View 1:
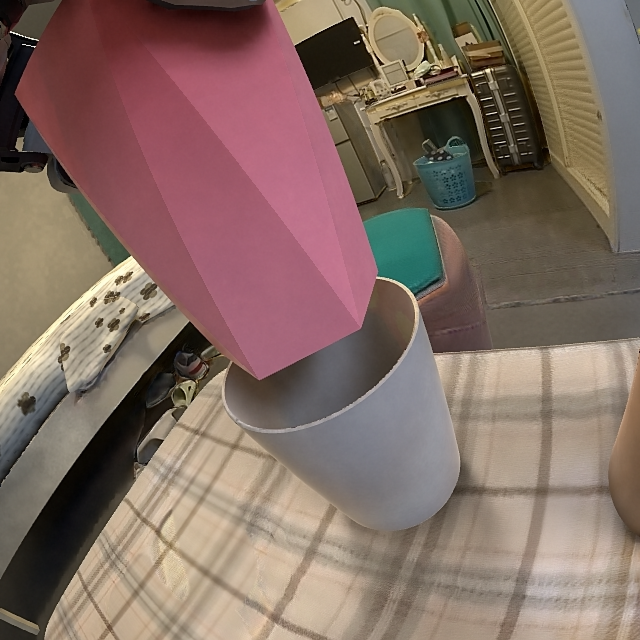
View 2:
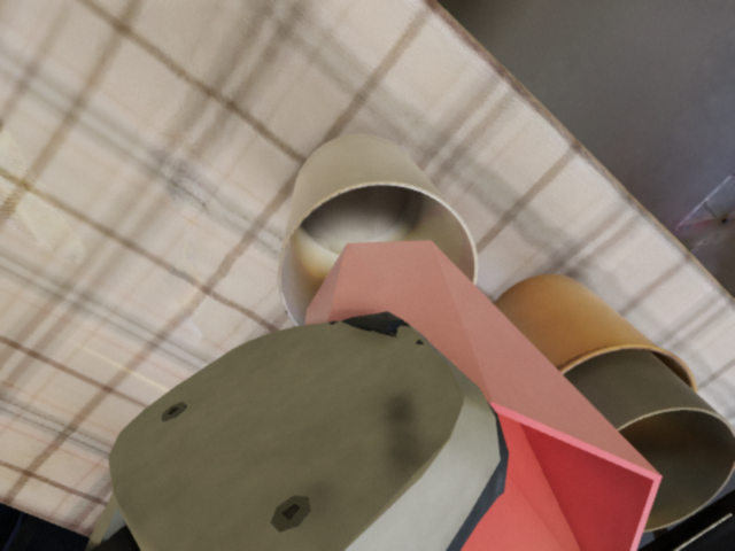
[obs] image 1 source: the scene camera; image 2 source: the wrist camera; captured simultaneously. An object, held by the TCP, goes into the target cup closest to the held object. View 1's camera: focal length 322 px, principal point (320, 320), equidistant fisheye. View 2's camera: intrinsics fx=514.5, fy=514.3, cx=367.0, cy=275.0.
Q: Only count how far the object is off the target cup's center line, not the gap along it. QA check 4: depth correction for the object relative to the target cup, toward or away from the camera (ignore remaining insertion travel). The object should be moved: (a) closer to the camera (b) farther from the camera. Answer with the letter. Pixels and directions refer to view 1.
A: b
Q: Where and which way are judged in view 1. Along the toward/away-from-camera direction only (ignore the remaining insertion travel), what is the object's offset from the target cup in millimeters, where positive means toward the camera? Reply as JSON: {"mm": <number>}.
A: {"mm": 3.8}
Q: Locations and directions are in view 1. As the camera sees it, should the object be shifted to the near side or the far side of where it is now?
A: the far side
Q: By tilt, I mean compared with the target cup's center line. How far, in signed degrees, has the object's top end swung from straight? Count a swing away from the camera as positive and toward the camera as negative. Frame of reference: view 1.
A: +1.5°
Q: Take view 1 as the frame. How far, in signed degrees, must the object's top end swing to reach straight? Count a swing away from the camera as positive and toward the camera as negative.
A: -1.5°
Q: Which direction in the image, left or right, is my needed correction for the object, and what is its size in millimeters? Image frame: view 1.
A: Left, 0.8 mm
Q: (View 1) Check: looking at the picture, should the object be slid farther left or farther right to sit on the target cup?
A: Farther left
